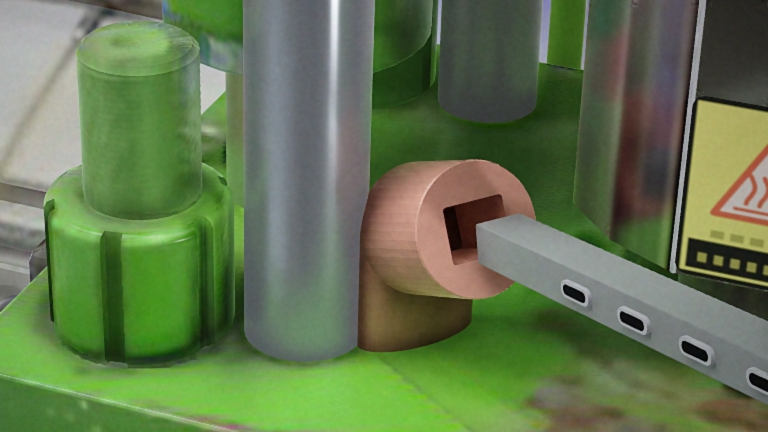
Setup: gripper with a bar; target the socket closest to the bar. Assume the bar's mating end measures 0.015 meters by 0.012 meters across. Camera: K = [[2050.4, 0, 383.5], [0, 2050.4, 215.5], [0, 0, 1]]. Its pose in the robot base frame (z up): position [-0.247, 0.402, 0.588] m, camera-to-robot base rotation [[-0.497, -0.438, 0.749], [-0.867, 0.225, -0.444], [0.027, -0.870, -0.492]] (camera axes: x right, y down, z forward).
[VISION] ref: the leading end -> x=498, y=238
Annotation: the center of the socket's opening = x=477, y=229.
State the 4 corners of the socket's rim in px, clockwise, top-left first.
x=442, y=208, x=501, y=193, x=512, y=250, x=453, y=266
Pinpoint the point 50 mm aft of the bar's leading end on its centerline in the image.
x=597, y=283
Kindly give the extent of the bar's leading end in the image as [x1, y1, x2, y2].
[474, 212, 522, 264]
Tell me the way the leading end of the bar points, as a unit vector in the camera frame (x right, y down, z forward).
[-0.47, -0.23, 0.85]
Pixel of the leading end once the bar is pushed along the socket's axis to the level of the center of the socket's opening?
x=494, y=237
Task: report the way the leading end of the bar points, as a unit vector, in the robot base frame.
[0.97, -0.02, -0.23]
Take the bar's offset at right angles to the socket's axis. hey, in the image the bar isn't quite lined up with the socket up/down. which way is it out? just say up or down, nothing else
down
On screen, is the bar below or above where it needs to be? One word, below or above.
below
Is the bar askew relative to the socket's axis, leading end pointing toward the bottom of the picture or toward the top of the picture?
Up
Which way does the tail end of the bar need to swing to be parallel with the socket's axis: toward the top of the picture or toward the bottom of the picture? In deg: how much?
Up, 13°
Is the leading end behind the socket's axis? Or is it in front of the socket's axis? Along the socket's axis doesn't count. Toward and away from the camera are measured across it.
Behind
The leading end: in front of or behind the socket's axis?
Behind
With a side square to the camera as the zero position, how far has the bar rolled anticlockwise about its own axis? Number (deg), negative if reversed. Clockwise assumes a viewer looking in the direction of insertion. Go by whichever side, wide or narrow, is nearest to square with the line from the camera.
34
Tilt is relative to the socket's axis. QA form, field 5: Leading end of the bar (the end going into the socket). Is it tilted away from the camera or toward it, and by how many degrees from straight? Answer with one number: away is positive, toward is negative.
-2°
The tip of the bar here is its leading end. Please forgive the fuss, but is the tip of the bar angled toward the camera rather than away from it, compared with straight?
Yes
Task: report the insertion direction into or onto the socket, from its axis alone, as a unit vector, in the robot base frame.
[0.90, 0.00, -0.44]
